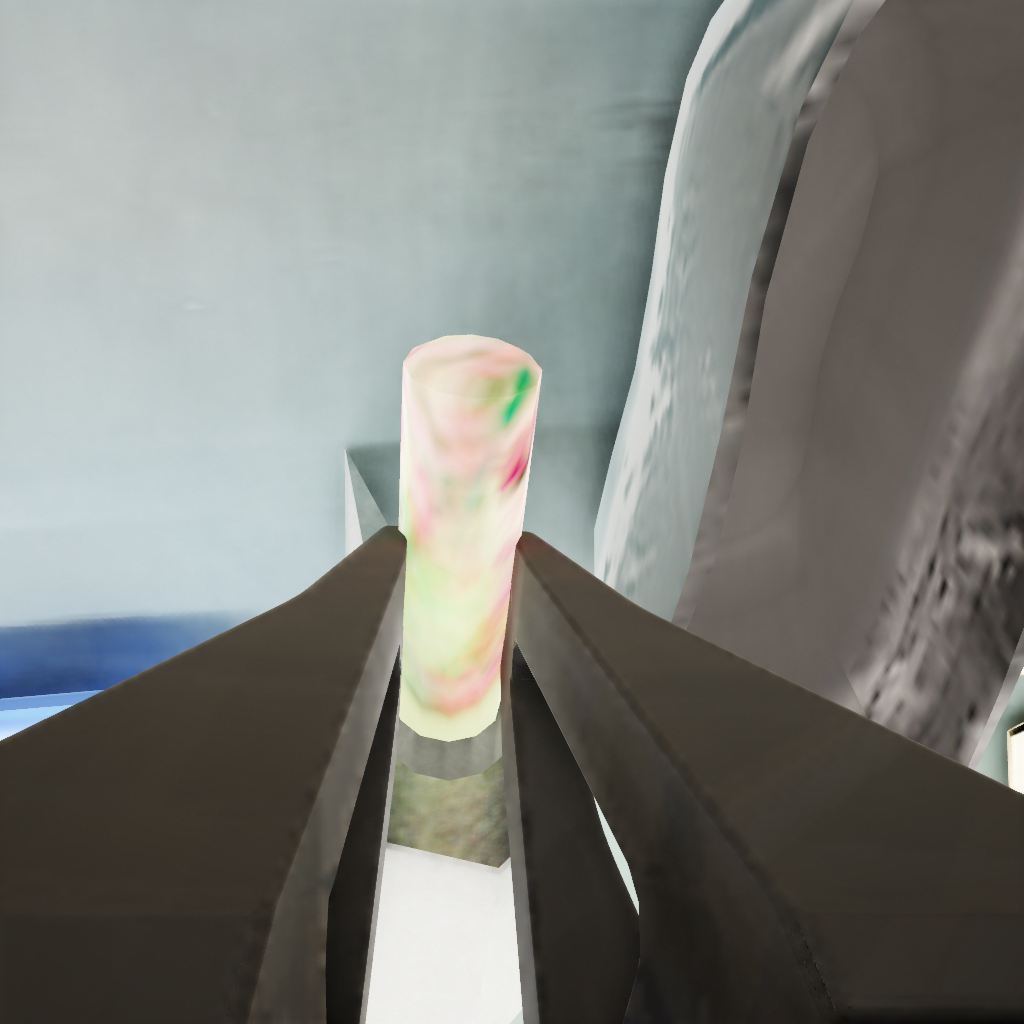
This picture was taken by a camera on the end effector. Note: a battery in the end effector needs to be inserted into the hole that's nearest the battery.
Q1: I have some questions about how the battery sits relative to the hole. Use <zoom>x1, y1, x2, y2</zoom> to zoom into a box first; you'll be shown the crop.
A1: <zoom>130, 290, 610, 770</zoom>
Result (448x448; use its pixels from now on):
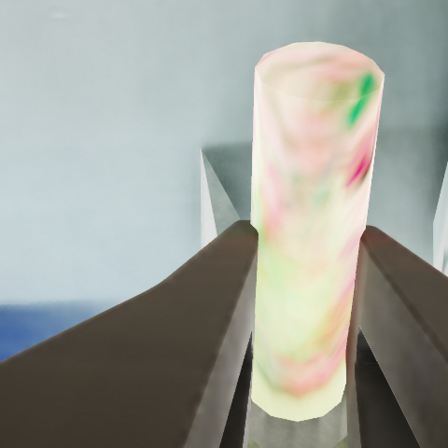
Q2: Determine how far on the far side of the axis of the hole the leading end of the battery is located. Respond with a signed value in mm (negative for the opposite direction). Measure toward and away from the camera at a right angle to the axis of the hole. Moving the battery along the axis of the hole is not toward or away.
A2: 3.0
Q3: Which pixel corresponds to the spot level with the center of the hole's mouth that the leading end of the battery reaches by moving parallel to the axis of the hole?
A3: (295, 392)
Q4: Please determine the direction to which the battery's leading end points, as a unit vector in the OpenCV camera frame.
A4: [-0.10, 0.82, 0.57]
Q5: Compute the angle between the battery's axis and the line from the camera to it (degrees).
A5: 43
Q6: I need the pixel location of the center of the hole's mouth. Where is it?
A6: (296, 409)
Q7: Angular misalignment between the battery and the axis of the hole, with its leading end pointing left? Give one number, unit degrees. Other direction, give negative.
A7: 0
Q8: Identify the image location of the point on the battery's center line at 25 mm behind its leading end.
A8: (306, 247)
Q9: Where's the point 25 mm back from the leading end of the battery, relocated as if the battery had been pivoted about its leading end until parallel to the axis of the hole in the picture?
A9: (307, 247)
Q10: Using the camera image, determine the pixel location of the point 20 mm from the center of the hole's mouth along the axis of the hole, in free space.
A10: (305, 300)
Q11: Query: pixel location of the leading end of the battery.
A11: (296, 387)
